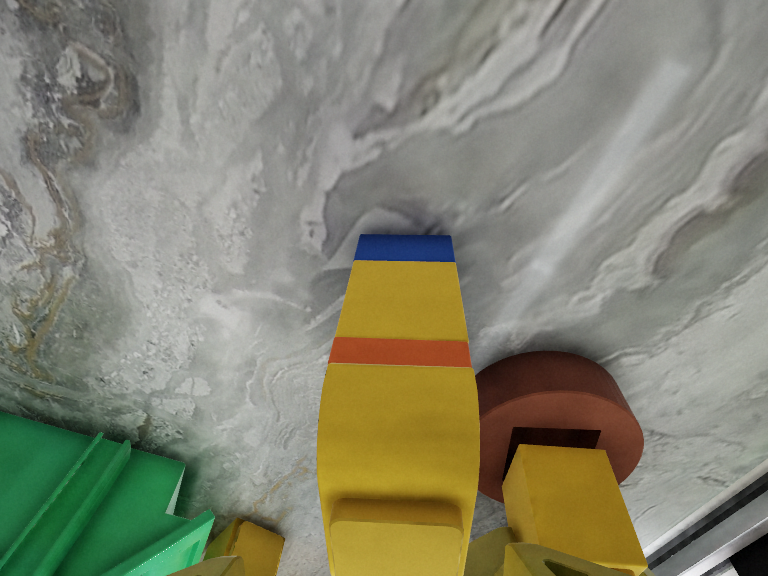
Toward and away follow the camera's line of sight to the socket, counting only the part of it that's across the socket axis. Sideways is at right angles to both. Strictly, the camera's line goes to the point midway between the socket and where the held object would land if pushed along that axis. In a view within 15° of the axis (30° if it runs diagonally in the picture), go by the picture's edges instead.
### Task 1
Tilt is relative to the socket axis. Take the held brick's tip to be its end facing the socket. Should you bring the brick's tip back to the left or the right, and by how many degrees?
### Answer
The left, 2°
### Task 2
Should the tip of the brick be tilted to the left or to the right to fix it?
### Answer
The tip should be tilted to the left.
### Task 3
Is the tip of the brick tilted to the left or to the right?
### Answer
The tip is tilted to the right.
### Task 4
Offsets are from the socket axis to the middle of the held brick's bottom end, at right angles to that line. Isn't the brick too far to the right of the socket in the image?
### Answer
No
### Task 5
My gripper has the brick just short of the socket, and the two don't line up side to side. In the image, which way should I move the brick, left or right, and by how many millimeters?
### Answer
Right, 0.8 mm
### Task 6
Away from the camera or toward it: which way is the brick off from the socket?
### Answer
away
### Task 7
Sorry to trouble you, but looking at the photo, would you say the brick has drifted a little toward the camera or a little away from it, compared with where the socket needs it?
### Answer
away
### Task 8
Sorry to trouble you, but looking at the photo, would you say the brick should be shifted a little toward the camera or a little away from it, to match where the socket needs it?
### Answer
toward
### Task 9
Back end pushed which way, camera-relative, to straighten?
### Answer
Toward the camera.
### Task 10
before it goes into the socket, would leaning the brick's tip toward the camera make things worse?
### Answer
yes
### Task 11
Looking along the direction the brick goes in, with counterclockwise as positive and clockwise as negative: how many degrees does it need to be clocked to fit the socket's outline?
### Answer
3°
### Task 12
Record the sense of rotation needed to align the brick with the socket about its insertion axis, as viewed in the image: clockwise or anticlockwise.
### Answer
anticlockwise
